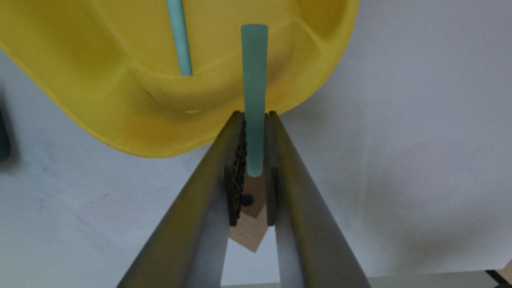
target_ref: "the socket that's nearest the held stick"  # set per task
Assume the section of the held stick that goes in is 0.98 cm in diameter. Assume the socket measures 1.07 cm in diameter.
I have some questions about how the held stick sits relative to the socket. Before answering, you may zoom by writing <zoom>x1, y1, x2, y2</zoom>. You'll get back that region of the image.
<zoom>170, 110, 330, 270</zoom>
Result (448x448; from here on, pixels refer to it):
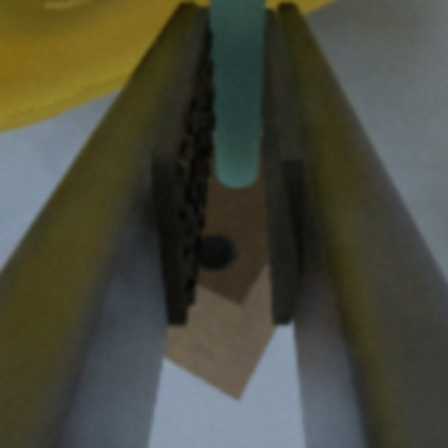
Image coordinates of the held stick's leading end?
(237, 174)
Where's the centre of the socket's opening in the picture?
(213, 252)
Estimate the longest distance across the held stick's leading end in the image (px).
42
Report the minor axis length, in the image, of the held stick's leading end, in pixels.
27
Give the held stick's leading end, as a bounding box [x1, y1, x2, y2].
[216, 161, 258, 189]
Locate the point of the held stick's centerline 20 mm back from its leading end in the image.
(237, 95)
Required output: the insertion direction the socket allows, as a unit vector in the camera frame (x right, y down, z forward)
[-0.01, 0.89, 0.46]
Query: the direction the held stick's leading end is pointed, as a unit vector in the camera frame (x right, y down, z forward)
[0.00, 0.87, 0.49]
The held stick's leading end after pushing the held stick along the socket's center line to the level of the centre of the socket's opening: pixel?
(236, 275)
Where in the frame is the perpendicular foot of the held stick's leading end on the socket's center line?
(211, 154)
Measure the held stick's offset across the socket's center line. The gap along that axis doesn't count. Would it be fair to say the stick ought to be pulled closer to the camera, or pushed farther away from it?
pushed
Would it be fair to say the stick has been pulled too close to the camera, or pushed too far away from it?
pulled
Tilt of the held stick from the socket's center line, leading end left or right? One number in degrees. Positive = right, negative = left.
1
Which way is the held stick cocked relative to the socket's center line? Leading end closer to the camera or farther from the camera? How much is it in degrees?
2° farther
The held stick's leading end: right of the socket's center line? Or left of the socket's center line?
Right
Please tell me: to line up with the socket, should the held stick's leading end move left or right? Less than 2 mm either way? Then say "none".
Left
